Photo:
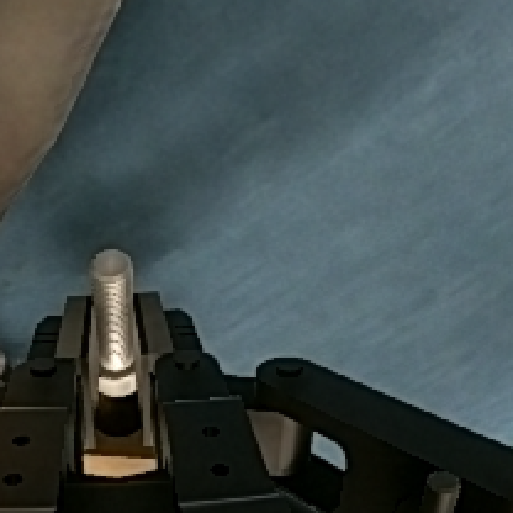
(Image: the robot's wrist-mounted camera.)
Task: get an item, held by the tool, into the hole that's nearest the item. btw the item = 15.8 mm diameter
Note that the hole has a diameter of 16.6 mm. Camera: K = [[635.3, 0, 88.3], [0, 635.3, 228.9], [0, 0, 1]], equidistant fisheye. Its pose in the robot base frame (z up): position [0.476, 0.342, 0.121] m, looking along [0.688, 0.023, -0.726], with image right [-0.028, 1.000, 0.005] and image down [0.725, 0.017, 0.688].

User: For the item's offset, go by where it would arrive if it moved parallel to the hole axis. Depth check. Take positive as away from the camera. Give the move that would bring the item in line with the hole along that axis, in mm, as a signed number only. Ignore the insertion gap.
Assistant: -10.8

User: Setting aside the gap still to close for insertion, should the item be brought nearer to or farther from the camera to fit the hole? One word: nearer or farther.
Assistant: nearer

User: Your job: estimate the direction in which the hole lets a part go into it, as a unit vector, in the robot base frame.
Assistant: [0.97, 0.24, 0.00]

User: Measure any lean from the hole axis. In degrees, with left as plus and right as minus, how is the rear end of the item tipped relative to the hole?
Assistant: -7°

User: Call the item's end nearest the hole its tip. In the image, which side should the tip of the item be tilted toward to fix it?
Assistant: Right

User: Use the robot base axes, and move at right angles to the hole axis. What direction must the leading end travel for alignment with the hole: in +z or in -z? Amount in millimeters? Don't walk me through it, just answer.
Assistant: +z, 11.0 mm

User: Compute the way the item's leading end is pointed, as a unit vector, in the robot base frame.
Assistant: [0.99, 0.09, -0.06]

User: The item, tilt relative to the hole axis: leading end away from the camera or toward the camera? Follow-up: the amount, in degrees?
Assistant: away, 6 degrees

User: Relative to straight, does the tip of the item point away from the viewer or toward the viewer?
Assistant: away
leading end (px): (117, 373)
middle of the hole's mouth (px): (120, 410)
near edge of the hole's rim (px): (128, 435)
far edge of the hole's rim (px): (112, 387)
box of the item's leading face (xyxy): [89, 350, 144, 398]
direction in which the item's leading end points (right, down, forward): [0.06, 0.68, 0.73]
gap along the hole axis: 2.3 mm
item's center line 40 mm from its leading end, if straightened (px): (87, 283)
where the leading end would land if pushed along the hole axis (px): (118, 377)
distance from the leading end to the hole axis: 11.0 mm
